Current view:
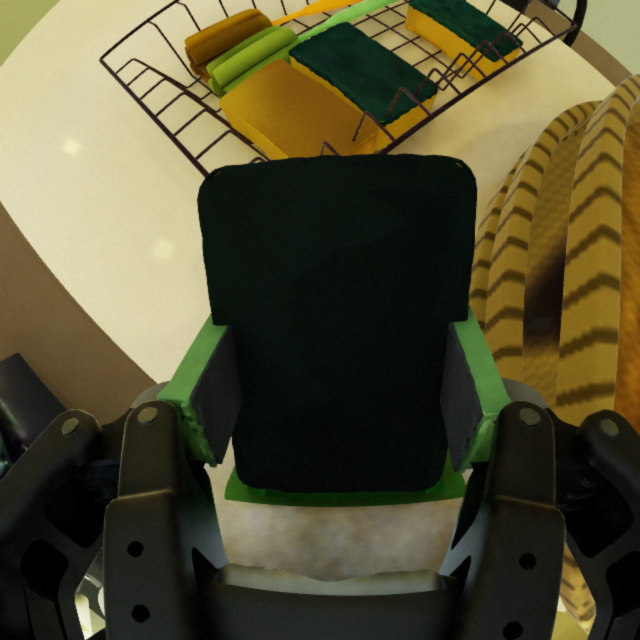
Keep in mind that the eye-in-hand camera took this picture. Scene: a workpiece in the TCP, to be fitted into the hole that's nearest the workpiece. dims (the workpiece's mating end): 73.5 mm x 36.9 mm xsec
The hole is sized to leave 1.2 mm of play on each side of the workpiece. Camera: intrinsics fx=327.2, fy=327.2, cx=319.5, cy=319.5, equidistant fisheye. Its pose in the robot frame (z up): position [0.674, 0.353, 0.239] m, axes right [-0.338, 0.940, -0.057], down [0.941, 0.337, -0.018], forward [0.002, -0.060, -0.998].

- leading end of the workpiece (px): (340, 463)
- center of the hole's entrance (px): (345, 464)
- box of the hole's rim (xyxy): [243, 433, 449, 494]
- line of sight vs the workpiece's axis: 47.3°
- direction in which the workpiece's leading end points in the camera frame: [0.03, 0.95, 0.30]
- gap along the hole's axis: 2.9 mm
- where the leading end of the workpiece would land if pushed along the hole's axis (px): (340, 469)
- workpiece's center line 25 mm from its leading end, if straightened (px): (339, 410)
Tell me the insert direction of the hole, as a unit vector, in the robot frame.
[0.90, 0.34, -0.28]
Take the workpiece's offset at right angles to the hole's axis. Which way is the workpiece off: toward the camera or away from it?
Toward the camera, 2.9 mm.
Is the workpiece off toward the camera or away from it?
toward
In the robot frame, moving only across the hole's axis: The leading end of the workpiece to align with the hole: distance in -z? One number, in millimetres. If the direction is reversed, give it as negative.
2.8
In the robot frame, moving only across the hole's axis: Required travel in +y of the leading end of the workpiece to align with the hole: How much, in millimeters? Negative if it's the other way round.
1.9
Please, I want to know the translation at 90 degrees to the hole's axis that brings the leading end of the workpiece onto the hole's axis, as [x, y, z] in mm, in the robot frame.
[-1.6, 1.9, -2.8]
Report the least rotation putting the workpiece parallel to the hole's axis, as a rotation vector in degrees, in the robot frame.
[1, -2, 0]
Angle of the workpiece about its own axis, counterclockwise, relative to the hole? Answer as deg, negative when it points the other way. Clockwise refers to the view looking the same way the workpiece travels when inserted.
-0.9
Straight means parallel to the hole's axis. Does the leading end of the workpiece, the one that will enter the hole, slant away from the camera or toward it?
away
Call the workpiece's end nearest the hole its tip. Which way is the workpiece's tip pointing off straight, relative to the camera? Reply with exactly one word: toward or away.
away
